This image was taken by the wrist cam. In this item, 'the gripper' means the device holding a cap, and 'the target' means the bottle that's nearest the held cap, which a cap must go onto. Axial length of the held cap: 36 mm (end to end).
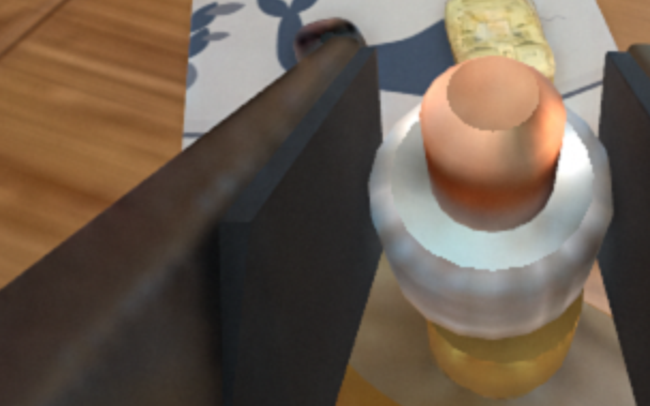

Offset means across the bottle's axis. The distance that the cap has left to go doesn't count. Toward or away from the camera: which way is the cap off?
Away from the camera
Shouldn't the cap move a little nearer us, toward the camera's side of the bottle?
Yes
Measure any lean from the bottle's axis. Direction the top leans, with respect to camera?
Toward the camera.
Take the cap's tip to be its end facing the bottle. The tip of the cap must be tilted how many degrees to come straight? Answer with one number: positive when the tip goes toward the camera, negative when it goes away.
+8°
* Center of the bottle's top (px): [503, 285]
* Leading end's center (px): [492, 237]
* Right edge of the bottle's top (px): [585, 290]
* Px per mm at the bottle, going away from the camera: 5.8
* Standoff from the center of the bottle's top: 7.1 mm
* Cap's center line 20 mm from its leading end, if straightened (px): [495, 153]
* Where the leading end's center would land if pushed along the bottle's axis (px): [491, 260]
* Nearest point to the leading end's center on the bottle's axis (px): [505, 263]
